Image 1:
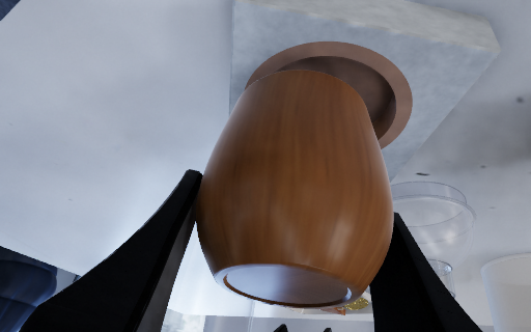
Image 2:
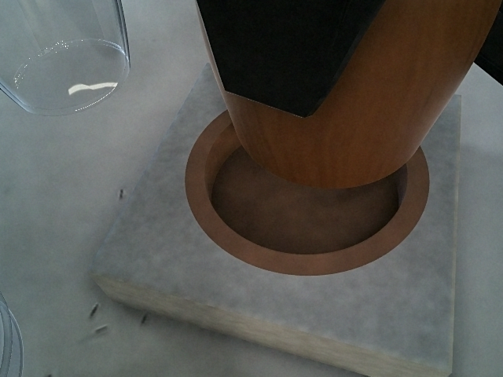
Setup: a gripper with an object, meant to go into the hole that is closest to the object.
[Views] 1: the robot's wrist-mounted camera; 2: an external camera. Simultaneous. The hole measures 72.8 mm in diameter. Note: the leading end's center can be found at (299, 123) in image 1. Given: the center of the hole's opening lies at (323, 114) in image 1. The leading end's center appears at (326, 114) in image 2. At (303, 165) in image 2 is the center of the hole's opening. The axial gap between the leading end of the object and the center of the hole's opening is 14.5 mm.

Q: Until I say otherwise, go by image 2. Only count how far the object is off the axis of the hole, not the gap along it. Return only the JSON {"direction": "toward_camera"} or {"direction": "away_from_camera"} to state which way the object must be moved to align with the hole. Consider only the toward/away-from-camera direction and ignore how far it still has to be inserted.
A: {"direction": "toward_camera"}

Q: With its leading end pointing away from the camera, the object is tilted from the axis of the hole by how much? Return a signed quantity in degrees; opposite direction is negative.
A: 2

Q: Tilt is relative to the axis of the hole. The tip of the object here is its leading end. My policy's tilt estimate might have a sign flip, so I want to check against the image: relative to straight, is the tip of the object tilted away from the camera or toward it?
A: The tip is tilted away from the camera.

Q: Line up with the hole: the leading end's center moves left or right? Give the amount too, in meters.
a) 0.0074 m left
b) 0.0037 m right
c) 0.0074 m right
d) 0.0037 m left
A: a

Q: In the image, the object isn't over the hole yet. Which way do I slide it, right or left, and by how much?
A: Left, 7.4 mm
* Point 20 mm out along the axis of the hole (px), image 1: (321, 143)
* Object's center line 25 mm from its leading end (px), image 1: (296, 163)
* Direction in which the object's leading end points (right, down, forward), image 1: [0.12, -0.80, 0.59]
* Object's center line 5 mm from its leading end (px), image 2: (327, 104)
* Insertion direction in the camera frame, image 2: [0.08, 0.60, 0.80]
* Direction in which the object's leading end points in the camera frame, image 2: [0.07, 0.58, 0.81]
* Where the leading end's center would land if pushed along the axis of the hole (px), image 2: (324, 142)
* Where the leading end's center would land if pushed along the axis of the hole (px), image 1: (301, 103)

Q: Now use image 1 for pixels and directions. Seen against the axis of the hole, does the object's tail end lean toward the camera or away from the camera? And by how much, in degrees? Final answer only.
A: Toward, 1 degree
